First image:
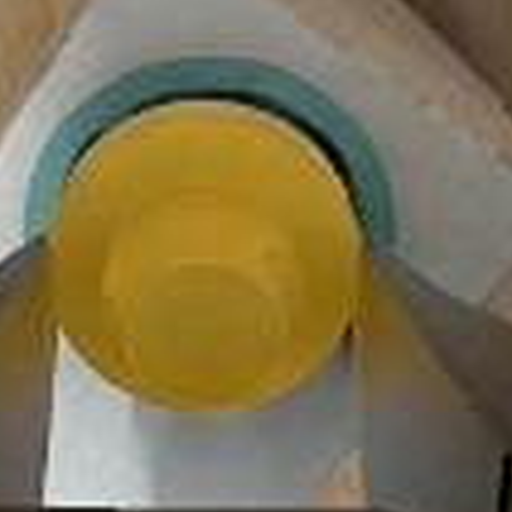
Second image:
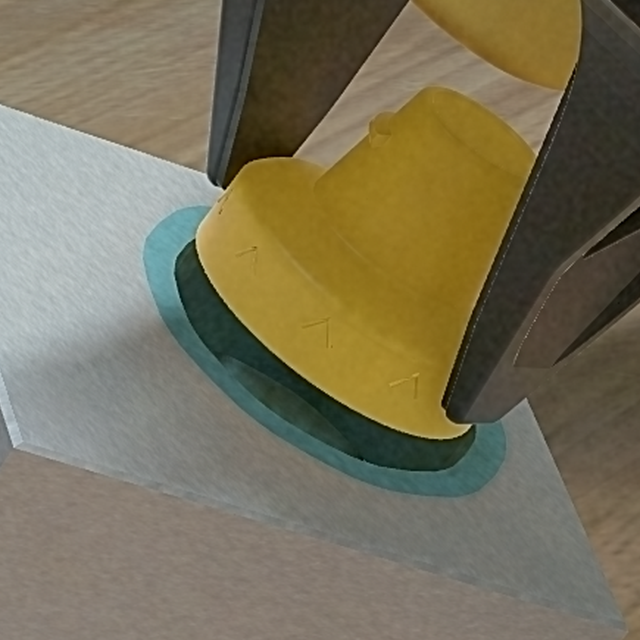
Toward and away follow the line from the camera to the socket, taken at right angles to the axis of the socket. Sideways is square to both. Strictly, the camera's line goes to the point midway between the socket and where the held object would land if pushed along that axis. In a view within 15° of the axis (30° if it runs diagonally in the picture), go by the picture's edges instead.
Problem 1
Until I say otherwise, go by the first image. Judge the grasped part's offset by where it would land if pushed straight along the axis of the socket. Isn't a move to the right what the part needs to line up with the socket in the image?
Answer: Yes
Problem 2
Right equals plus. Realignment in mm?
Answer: 1 mm
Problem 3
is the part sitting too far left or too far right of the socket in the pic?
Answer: too far left
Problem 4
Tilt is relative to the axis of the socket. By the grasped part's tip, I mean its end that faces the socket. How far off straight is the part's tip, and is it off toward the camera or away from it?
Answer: 7°, away from the camera
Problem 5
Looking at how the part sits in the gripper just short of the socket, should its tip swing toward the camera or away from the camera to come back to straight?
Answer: Its tip should swing 7° toward the camera.
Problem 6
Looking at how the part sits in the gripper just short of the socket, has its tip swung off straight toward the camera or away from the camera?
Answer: Its tip has swung 7° away from the camera.
